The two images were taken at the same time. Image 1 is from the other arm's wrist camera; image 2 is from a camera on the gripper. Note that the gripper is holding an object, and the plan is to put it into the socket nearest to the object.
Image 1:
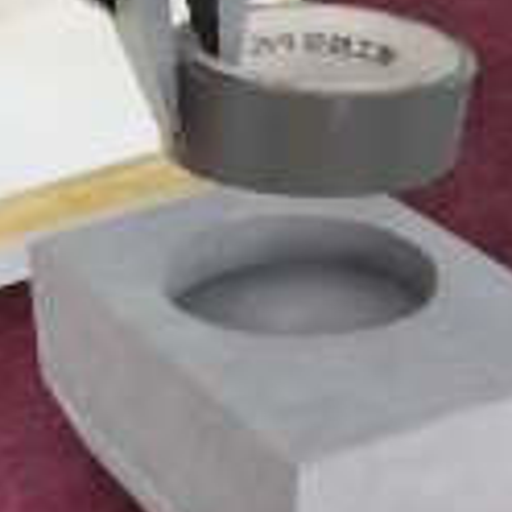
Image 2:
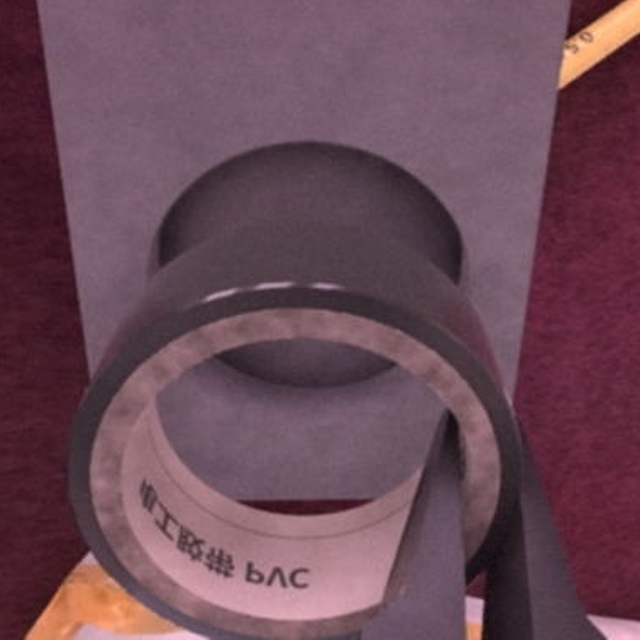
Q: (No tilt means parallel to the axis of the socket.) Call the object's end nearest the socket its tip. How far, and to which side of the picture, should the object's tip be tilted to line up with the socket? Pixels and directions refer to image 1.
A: 2° to the right
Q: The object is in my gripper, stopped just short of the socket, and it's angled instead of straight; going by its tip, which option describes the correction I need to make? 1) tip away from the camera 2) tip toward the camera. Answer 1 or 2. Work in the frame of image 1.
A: 2
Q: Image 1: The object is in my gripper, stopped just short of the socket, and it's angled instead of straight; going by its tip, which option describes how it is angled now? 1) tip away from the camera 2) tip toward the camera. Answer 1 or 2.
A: 1
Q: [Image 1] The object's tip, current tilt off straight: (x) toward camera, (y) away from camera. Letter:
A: y
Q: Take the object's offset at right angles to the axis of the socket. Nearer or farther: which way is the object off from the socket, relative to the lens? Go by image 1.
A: Farther
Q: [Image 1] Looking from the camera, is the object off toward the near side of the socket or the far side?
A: Far side
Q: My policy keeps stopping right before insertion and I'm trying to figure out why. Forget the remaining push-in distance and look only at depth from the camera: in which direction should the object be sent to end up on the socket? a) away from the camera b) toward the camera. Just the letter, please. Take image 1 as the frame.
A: b
